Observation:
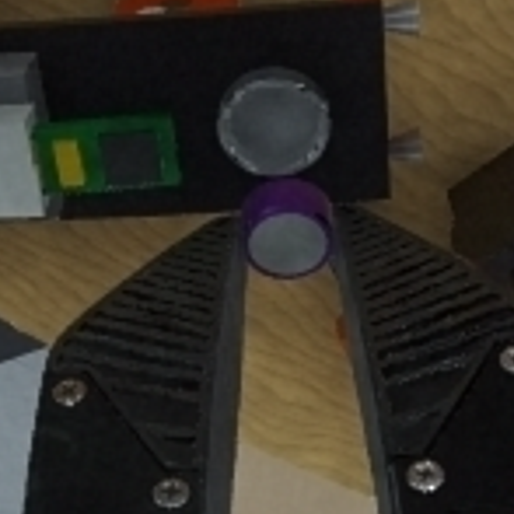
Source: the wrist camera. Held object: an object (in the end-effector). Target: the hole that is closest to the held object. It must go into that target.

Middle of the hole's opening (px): (274, 129)
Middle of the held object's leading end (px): (286, 214)
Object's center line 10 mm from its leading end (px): (287, 244)
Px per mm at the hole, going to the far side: 4.2
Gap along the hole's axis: 1.6 cm
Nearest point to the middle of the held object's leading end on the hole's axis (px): (275, 168)
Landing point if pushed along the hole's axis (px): (284, 173)
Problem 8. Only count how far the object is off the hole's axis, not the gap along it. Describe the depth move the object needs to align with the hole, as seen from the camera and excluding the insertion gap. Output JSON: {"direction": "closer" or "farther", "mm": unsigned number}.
{"direction": "closer", "mm": 11}
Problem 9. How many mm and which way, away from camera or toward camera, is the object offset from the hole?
11 mm away from the camera.
